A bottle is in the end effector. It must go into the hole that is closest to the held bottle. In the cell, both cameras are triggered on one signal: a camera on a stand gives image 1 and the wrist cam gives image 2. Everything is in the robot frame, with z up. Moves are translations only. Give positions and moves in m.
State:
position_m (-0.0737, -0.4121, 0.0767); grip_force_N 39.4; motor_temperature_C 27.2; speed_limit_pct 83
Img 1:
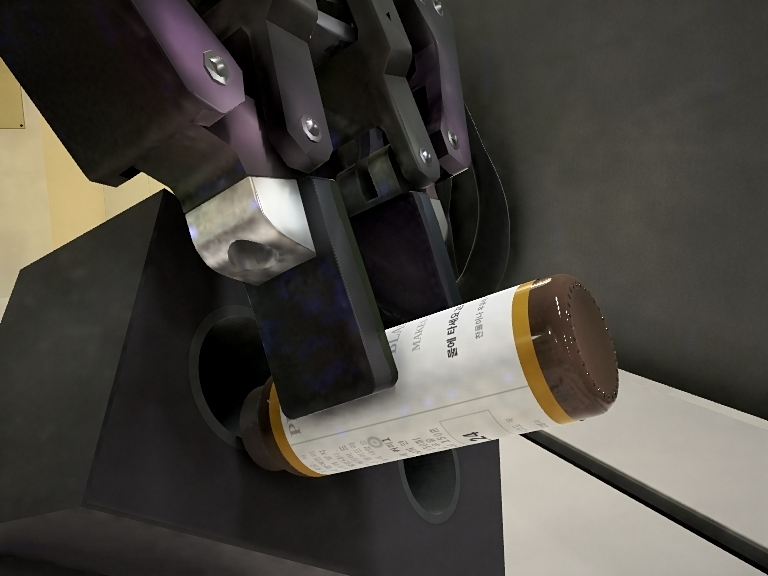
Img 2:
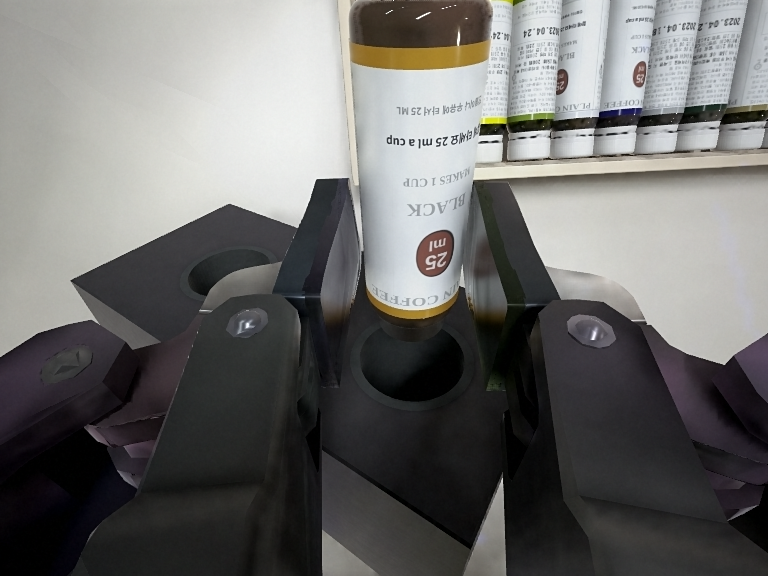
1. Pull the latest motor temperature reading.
27.2 C

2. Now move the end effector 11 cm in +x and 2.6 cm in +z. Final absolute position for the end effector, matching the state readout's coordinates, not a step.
(0.0363, -0.4121, 0.1027)
